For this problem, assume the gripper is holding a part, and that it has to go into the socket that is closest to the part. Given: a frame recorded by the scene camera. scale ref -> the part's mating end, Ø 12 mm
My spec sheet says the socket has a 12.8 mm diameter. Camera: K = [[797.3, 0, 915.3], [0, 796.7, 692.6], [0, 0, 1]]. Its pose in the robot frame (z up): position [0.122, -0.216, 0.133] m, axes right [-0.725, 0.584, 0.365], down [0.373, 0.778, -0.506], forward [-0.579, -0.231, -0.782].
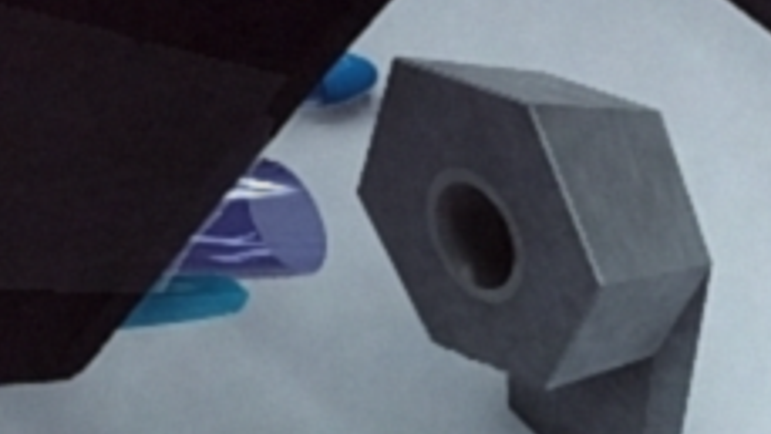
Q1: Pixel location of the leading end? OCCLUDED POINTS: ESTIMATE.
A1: (285, 219)

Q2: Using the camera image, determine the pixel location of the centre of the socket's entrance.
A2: (474, 237)

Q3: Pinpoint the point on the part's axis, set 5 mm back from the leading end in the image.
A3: (242, 219)

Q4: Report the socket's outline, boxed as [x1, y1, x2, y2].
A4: [435, 182, 513, 289]

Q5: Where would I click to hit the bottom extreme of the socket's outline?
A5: (491, 289)

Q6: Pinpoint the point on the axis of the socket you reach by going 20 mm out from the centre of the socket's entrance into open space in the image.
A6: (341, 251)

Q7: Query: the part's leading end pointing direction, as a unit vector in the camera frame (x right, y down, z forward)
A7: [0.32, -0.47, 0.82]

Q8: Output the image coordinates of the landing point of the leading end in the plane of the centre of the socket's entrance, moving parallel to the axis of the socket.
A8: (426, 210)

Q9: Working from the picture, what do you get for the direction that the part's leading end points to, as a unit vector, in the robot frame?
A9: [-0.88, -0.37, -0.28]

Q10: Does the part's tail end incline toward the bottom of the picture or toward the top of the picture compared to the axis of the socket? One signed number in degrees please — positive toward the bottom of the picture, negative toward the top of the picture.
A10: -4

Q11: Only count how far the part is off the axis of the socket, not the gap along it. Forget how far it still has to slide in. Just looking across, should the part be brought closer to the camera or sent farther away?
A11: closer

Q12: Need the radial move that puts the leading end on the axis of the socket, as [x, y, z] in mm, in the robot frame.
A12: [-3.2, 7.2, 0.8]

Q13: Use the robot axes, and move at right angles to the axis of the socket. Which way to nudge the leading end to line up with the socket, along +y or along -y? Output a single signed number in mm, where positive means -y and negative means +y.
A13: -7

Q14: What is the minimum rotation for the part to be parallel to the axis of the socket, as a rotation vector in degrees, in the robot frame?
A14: [-2, 4, 0]
